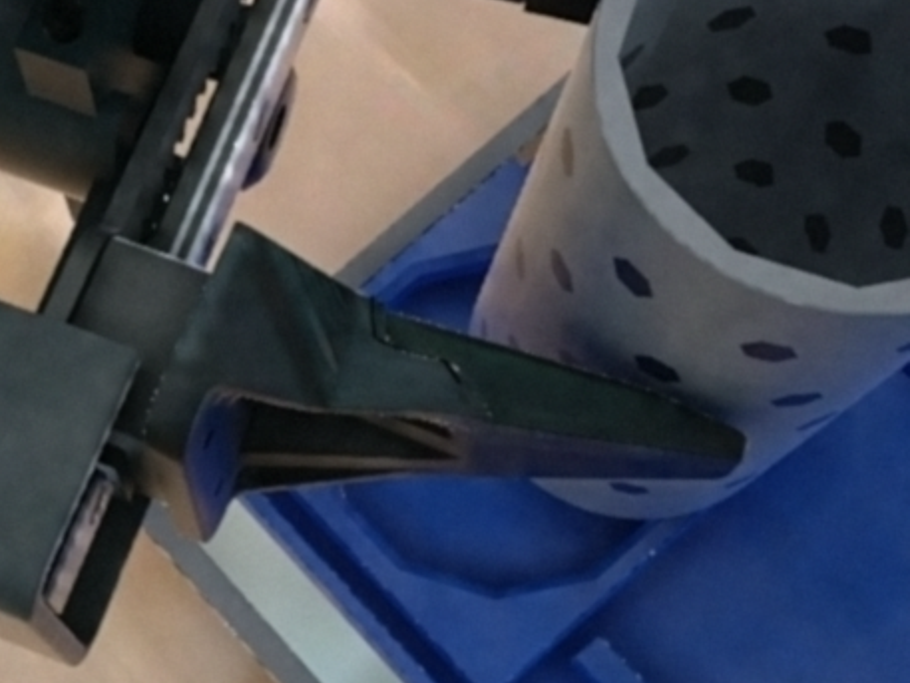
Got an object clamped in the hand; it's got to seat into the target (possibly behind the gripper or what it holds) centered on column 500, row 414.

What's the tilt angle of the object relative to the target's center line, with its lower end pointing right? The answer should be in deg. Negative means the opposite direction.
-8
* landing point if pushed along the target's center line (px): (629, 369)
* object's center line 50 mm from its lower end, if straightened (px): (665, 246)
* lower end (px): (632, 358)
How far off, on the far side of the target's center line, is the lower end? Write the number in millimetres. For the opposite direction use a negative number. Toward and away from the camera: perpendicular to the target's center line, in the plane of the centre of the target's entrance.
12.6
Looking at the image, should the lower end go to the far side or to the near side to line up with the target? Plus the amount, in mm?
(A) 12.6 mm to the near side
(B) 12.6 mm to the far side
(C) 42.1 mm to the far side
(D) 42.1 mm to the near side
A
